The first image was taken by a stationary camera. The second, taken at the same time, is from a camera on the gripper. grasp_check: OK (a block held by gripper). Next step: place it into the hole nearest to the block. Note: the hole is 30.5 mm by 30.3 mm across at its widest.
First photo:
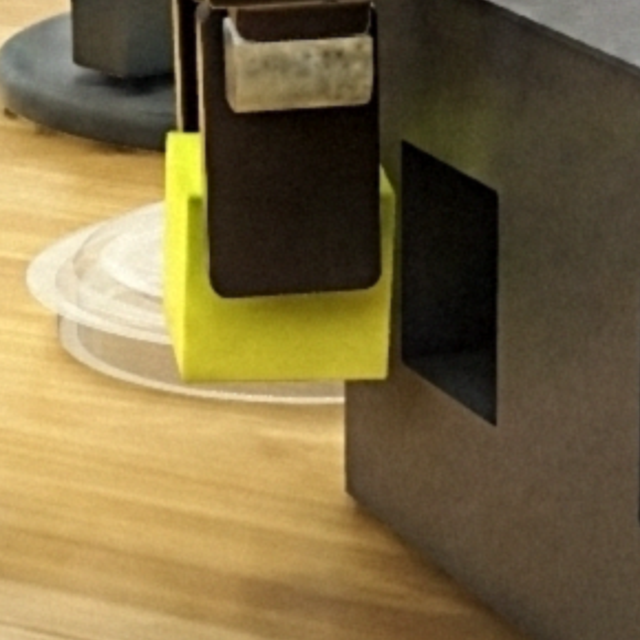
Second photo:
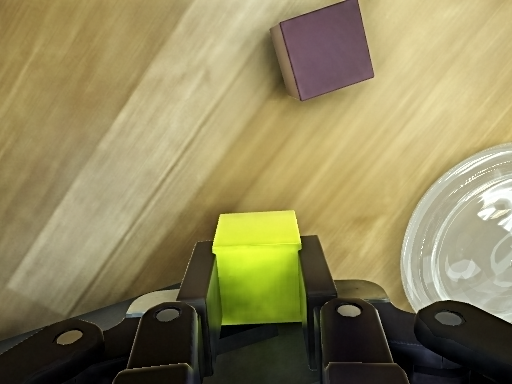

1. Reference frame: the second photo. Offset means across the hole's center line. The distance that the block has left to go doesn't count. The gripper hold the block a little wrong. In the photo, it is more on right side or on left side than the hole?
Right side
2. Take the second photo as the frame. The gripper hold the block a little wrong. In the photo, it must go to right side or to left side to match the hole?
Left side
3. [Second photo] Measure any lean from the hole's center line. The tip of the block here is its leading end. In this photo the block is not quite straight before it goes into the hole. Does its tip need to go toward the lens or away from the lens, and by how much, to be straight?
Toward the lens, 3°
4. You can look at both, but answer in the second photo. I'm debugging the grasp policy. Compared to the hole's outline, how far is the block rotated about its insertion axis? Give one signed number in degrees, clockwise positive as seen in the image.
6°
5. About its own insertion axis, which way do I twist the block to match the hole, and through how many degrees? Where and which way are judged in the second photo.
Counterclockwise, through 6 degrees.
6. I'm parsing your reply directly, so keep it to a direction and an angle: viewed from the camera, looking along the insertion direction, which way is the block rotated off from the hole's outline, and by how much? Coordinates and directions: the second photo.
clockwise 6°
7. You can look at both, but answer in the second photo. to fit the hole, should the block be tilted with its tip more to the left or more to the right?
right
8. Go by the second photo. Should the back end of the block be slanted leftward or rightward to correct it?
It should be slanted leftward.
